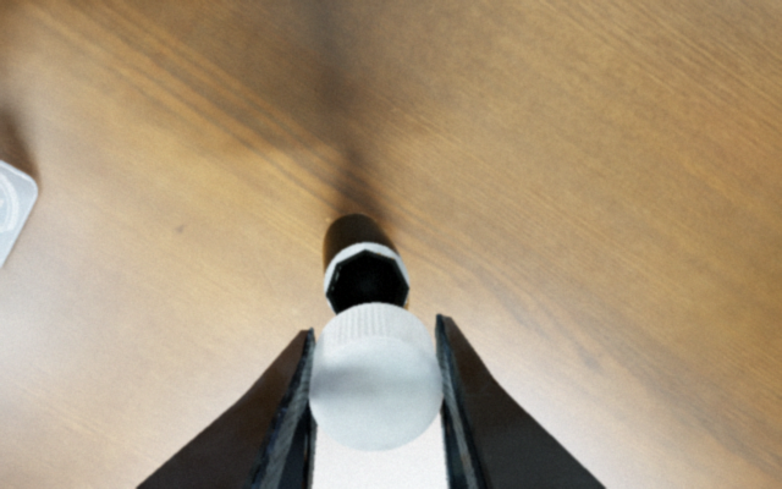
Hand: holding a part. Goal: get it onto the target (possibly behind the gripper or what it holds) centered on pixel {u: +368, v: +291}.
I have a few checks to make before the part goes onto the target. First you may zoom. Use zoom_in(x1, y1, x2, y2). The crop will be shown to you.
zoom_in(190, 199, 480, 489)
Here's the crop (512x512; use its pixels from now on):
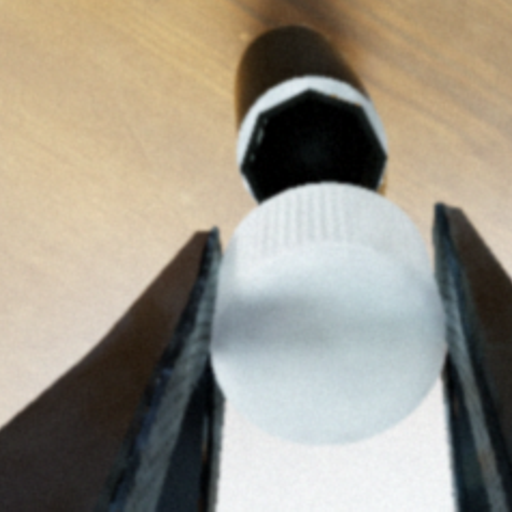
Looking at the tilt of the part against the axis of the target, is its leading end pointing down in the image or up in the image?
up
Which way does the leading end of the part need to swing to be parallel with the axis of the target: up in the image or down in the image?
down
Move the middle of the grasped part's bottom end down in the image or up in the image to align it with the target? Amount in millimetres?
up, 14 mm
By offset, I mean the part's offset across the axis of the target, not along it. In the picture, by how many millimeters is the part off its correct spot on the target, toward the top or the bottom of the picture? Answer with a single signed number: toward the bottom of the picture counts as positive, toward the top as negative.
+14 mm
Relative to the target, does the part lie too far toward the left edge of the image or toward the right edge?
It lies too far toward the right edge.
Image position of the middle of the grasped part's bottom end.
(325, 279)
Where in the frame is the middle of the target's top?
(314, 162)
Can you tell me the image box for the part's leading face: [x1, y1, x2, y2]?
[219, 182, 428, 369]
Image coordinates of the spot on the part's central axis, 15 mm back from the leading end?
(330, 345)
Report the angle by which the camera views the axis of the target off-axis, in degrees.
8.0 degrees
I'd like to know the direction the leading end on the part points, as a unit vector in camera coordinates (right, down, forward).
[-0.08, -0.27, 0.96]
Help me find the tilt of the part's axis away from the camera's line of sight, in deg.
31.8 degrees
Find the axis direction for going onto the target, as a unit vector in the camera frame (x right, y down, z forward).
[-0.07, -0.02, 1.00]
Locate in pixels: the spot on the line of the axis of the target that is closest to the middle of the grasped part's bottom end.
(316, 180)
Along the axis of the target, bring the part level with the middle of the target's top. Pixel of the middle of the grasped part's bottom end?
(322, 247)
